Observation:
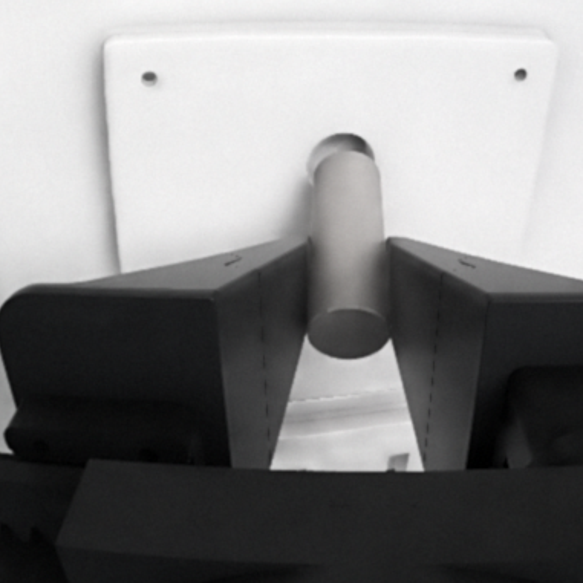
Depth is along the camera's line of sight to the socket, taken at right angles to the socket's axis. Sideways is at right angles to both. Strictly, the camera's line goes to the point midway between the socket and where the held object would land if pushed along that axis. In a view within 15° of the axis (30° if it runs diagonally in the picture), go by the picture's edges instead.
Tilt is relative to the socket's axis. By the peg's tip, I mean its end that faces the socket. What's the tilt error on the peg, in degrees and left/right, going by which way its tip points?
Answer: 17° right
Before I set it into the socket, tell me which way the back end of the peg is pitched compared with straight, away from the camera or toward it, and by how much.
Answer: Away from the camera by 4°
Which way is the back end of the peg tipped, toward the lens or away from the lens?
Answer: Away from the lens
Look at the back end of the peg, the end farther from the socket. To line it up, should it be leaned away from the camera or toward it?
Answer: Toward it
